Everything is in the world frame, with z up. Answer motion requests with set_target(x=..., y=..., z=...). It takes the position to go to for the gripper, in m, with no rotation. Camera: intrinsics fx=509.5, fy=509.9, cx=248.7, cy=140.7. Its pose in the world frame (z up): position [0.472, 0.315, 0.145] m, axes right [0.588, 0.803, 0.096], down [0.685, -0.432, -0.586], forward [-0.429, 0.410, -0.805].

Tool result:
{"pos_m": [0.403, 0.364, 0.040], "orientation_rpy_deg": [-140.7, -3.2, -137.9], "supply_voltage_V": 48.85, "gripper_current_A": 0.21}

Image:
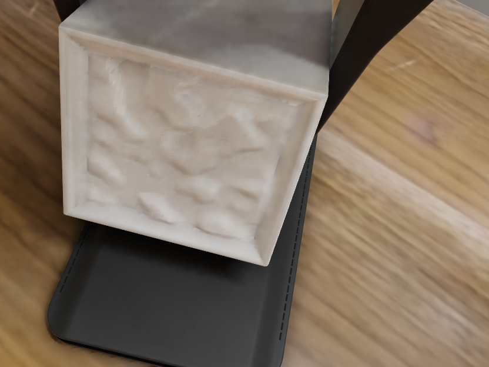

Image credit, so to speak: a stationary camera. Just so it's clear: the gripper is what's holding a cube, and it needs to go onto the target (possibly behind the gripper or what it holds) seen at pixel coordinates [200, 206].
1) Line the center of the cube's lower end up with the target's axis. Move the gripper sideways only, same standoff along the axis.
set_target(x=0.409, y=0.364, z=0.040)

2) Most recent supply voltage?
48.85 V
